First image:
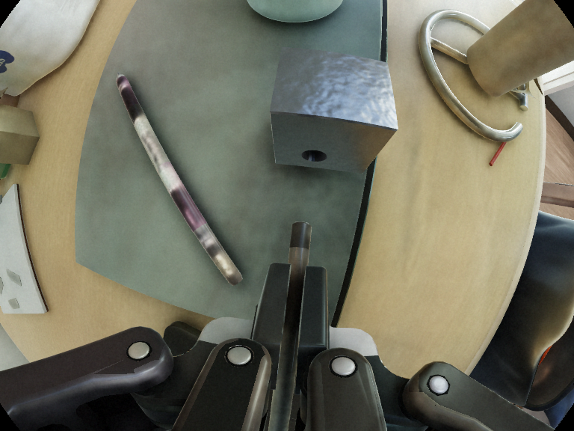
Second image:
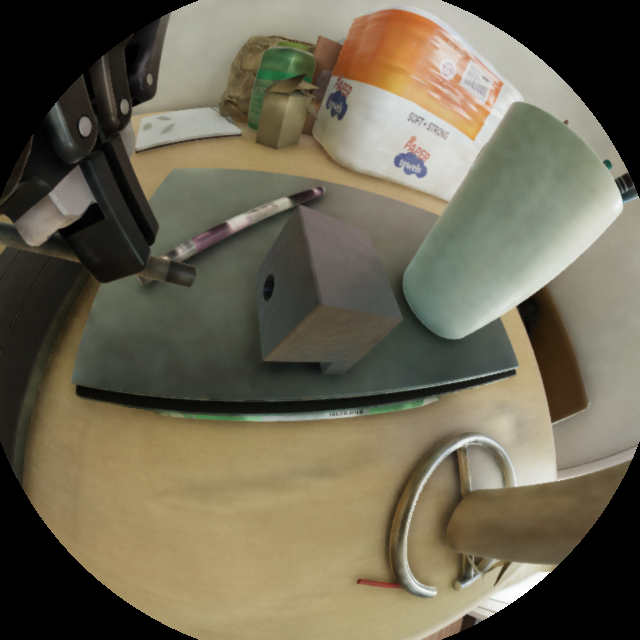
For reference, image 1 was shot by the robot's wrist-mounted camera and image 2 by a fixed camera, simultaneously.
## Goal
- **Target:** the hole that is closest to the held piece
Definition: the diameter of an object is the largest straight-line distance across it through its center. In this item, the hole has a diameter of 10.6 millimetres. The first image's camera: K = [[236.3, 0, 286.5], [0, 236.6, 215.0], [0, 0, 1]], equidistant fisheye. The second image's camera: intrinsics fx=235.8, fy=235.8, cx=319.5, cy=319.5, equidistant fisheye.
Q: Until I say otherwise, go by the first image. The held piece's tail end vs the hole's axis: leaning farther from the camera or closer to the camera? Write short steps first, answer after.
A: If it were straight, the held piece would be seen about 81° from end-on
It's seen about 73° from end-on
Its tail end leans 81 - 73 = 8° closer to the camera, so its leading end points farther from the camera
=> Closer

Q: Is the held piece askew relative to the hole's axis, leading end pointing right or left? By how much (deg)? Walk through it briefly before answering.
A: Leading end at (301, 223)
50 mm back along its center line: (288, 351)
If it were straight, that would be at (288, 347)
The difference has a component of 0.5 px right
At about 2.61 px/mm, that's 0.5 / 2.61 = 0.2 mm
Its tail end leans asin(0.2 / 50) = 0° that way
=> 0°

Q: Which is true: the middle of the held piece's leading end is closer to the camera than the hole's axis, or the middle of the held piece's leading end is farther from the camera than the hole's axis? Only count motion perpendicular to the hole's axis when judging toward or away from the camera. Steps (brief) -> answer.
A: The first image: leading end at (301, 223), hole at (314, 156)
The second image: leading end at (194, 277), hole at (268, 287)
Let g be the gap along the axis, d the offset away from the first image's camera, and s the offset to the right in the first image
s ≈ -2.6 mm
In the first image it looks 26.6 mm out along the axis: 0.9 g + 0.44 d + 0.01 s = 26.6
In the second image it looks 0.9 mm across the axis (down is positive): 0.67 d + 0.74 s = 0.9
Solving: g = 27.5 mm, d = 4.2 mm
=> Farther

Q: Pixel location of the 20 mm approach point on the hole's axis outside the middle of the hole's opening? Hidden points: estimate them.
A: (310, 203)

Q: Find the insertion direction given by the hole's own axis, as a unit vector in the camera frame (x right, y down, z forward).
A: [0.11, -0.98, 0.19]

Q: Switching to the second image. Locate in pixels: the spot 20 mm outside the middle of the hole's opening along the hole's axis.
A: (216, 278)

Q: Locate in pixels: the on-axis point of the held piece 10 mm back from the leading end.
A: (168, 271)

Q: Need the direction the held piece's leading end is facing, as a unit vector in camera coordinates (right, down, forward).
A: [0.75, 0.17, 0.64]

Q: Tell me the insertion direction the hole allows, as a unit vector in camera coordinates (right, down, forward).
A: [0.82, 0.11, 0.56]

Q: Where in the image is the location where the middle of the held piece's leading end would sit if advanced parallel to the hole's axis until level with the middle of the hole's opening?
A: (263, 288)

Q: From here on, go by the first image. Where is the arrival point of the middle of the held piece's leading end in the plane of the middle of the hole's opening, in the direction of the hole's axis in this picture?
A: (307, 159)
